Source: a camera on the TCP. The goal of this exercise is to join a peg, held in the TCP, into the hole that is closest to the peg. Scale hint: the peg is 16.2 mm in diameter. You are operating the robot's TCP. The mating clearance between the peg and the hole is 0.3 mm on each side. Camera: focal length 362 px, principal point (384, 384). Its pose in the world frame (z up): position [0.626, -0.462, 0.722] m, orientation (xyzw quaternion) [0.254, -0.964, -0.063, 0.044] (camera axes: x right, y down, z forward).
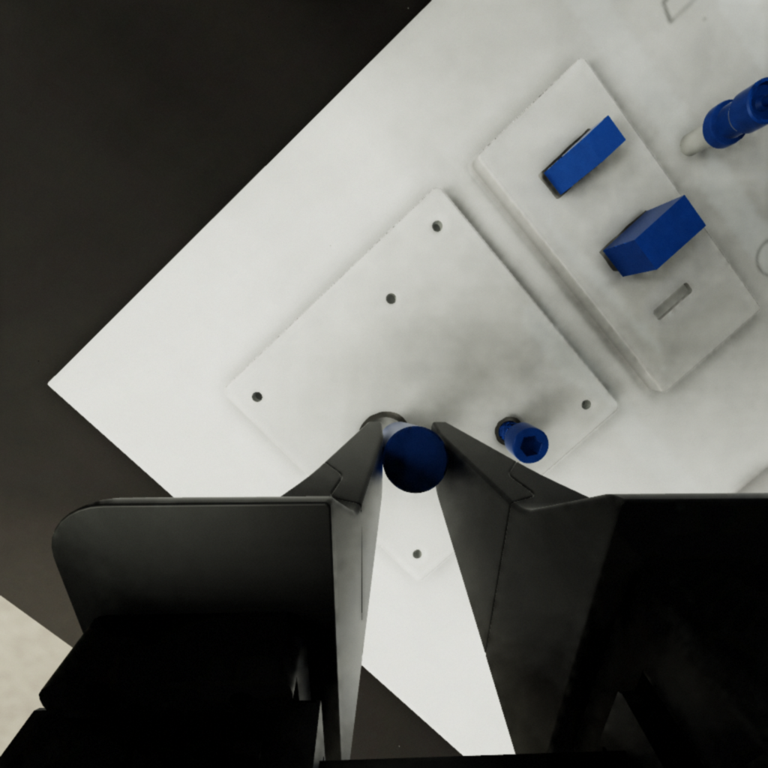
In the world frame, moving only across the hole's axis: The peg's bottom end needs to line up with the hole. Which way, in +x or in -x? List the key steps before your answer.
Move right ≈ -5.0 mm, along [-0.72, -0.69, 0.00]
Move away from the camera ≈ -1.8 mm, along [-0.69, 0.72, 0.00]
x: -5.0 × -0.72 + -1.8 × -0.69 = 4.8 mm
Answer: +x
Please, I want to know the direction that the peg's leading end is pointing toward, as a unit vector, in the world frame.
[-0.12, 0.19, -0.97]
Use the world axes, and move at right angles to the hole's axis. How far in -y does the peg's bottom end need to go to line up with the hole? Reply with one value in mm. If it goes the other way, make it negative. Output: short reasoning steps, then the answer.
Move right ≈ -5.0 mm, along [-0.72, -0.69, 0.00]
Move away from the camera ≈ -1.8 mm, along [-0.69, 0.72, 0.00]
y: -5.0 × -0.69 + -1.8 × 0.72 = 2.2 mm
Answer: -2.2
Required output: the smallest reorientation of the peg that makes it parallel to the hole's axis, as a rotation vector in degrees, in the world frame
[-11, -7, 0]
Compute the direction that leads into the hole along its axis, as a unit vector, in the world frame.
[0.00, 0.00, -1.00]
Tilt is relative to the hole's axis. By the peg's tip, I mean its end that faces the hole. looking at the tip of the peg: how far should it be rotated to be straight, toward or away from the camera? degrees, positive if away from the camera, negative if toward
-13°
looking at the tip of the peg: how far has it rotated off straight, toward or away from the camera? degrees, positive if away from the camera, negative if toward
+13°
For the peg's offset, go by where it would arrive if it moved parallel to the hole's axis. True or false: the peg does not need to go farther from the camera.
True
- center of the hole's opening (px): (385, 438)
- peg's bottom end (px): (399, 443)
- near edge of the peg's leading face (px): (394, 422)
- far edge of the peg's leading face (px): (405, 464)
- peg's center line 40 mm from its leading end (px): (411, 455)
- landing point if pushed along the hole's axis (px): (398, 439)
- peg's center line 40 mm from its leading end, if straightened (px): (413, 488)
